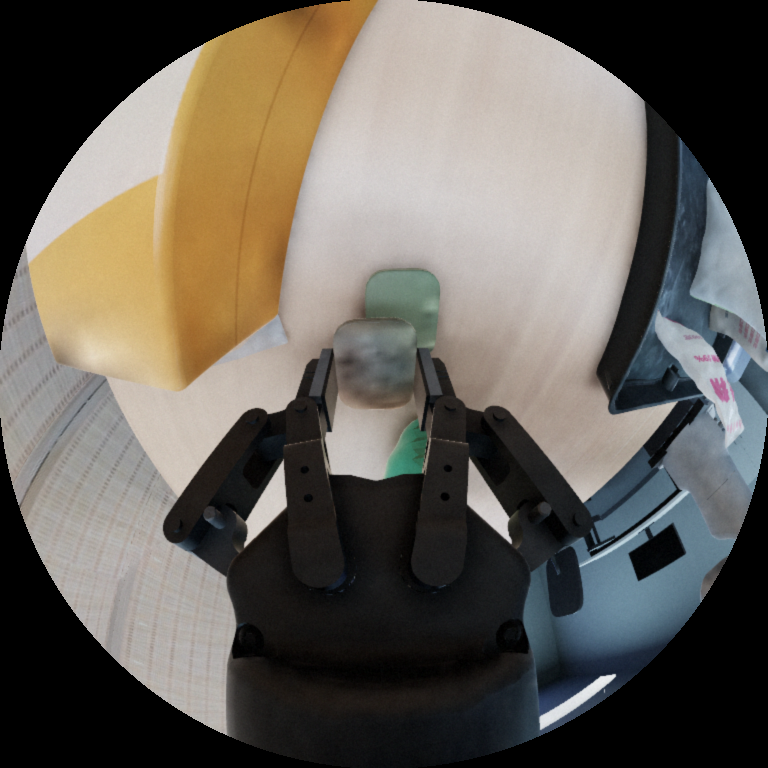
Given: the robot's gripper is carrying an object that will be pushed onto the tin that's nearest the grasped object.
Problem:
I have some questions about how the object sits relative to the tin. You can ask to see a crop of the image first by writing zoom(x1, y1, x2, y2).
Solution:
zoom(260, 210, 520, 470)
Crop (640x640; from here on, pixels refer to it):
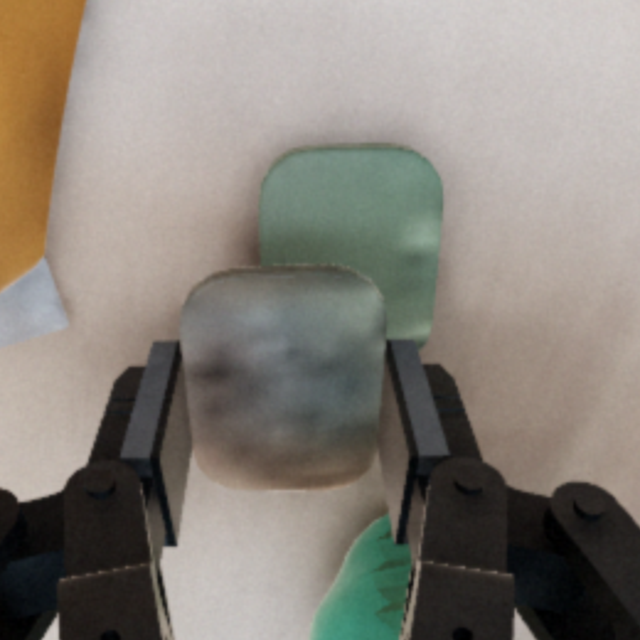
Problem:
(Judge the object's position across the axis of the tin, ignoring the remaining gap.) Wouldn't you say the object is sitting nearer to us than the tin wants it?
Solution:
No
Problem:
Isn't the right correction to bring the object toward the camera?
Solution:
Yes
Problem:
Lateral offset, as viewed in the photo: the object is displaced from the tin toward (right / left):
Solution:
Left
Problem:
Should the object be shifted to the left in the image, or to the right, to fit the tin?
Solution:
It should be shifted to the right.
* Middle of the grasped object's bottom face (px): (283, 384)
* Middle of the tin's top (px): (351, 266)
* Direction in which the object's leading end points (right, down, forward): [-0.03, -0.61, 0.79]
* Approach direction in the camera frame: [-0.04, -0.62, 0.79]
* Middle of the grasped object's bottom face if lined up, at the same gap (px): (363, 310)
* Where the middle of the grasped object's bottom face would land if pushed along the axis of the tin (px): (281, 333)
